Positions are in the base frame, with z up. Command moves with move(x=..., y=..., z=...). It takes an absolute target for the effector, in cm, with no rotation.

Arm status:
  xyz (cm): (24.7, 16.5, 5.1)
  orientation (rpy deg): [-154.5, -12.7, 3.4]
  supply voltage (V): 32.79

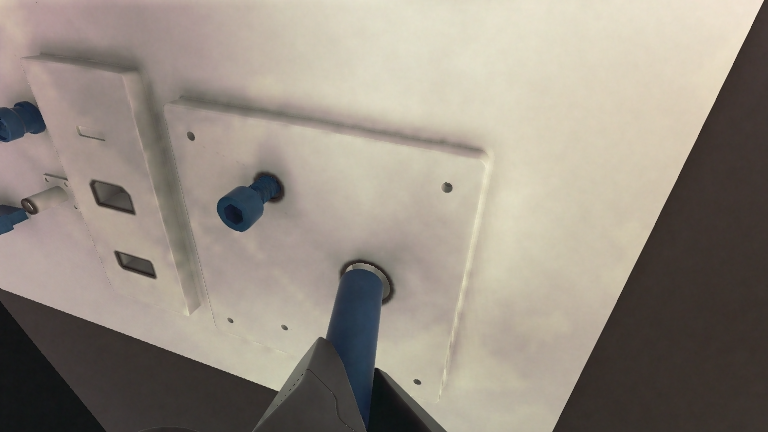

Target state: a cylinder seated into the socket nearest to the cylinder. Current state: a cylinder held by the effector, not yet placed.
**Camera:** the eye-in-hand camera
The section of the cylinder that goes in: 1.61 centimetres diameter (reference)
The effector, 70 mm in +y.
move(x=24.7, y=23.5, z=5.1)

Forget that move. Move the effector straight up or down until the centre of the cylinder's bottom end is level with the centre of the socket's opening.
move(x=24.7, y=16.5, z=4.5)
